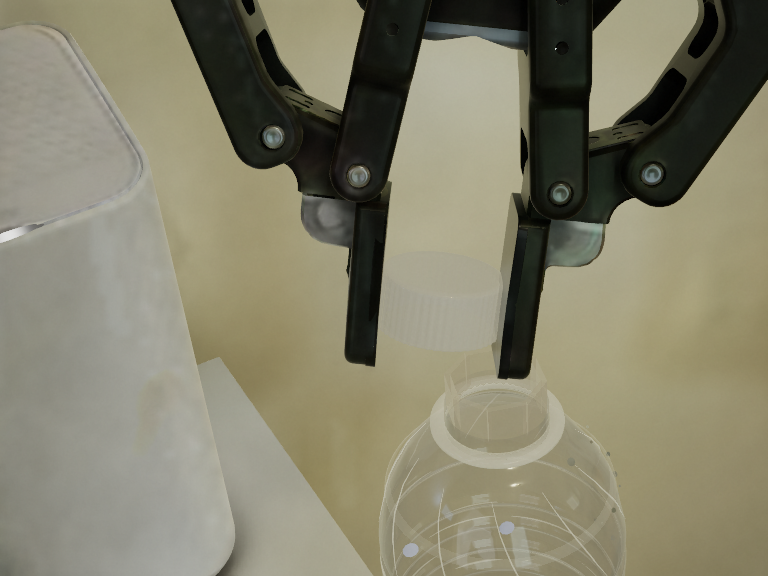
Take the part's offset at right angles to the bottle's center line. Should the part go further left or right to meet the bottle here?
right
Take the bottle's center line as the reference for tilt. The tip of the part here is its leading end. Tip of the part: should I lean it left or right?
Right.
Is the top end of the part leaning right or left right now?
Right
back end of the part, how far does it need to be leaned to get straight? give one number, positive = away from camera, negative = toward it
-14°
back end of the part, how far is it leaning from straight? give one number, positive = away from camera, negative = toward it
+14°
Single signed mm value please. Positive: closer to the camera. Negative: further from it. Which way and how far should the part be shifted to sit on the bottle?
6.2
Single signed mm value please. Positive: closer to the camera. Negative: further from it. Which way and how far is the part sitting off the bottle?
-6.2
